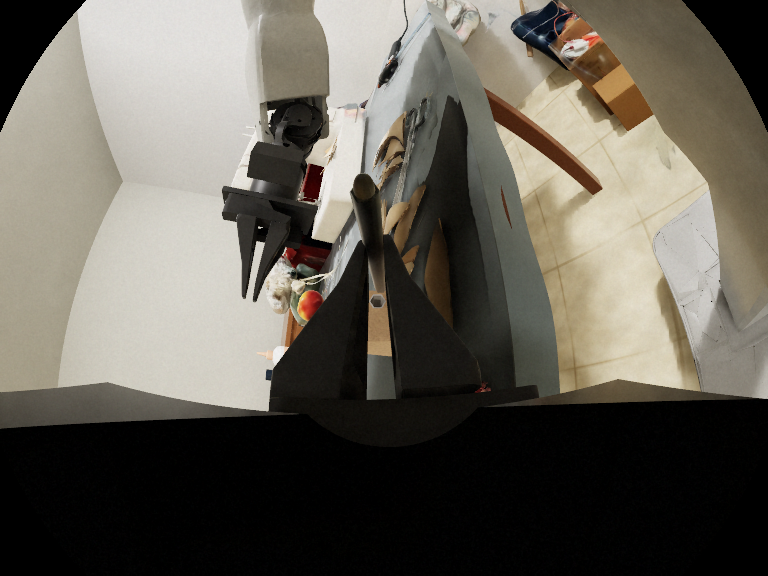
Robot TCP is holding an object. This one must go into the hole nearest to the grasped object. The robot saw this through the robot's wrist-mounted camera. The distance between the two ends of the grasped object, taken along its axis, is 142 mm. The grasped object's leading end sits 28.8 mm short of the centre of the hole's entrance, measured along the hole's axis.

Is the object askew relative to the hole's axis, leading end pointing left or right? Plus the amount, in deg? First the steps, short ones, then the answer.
Leading end at (380, 287)
50 mm back along its center line: (377, 269)
If it were straight, that would be at (382, 245)
The difference has a component of 4.1 px left
At about 1.72 px/mm, that's 4.1 / 1.72 = 2.4 mm
Its back end leans asin(2.4 / 50) = 3° that way, so its leading end points right
=> Right, 3 degrees
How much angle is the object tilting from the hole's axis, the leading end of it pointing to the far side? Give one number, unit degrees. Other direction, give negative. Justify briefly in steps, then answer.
If it were straight, the object would be seen about 30° from end-on
It's seen about 12° from end-on
Its back end leans 30 - 12 = 18° to the near side, so its leading end points to the far side
=> 18
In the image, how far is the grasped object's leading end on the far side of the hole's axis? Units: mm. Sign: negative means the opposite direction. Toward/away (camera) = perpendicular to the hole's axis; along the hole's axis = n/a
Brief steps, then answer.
Leading end at (380, 287), hole at (377, 301)
Gap along the axis ≈ 28.8 mm
Pushed straight in, it lands at (379, 305)
Its miss has a component of 3.7 px to the near side
Scale that way ≈ 1.07 px/mm
Offset = 3.7 / 1.07 = 3.5 mm
=> -3.5
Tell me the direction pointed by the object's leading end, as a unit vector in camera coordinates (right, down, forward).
[0.02, 0.21, 0.98]
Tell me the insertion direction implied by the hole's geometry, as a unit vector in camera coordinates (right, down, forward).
[-0.03, 0.50, 0.87]
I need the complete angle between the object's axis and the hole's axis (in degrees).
18 degrees
